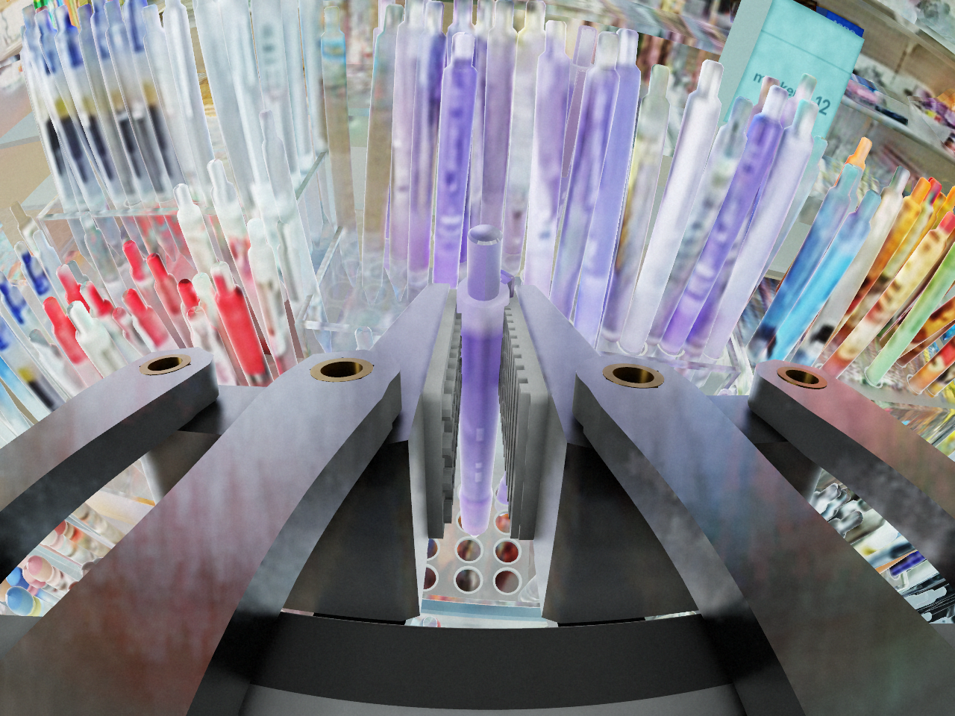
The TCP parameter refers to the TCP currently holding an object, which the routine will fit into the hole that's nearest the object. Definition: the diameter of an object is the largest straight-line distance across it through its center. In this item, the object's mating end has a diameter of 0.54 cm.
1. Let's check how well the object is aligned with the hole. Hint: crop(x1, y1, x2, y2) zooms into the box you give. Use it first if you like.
crop(410, 490, 510, 590)
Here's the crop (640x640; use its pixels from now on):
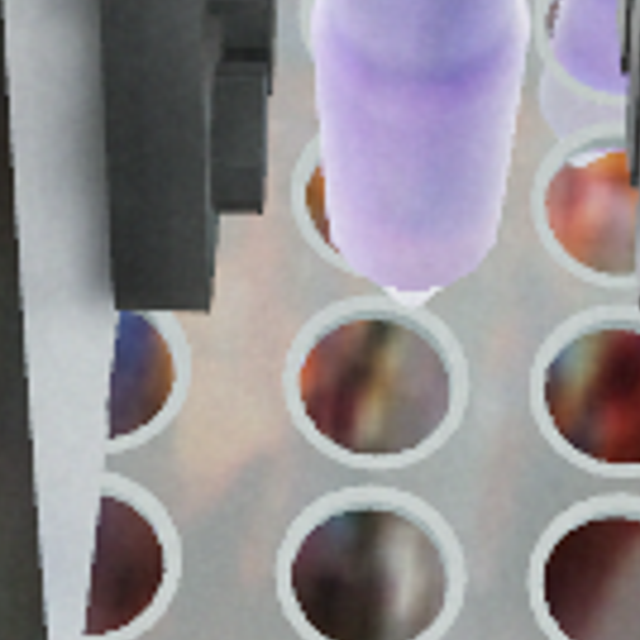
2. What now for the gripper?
Swing the object's back end 4° right, pivoting on its lower end. Shift the object 0.3 cm farther from the camera. Then slide it straight in.
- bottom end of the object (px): (410, 298)
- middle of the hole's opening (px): (376, 381)
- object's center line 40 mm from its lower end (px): (419, 51)
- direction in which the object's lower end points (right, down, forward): [-0.02, 0.65, 0.76]
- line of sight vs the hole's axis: 16°
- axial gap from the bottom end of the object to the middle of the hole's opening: 3.2 cm
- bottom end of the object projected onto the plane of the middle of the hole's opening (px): (376, 422)
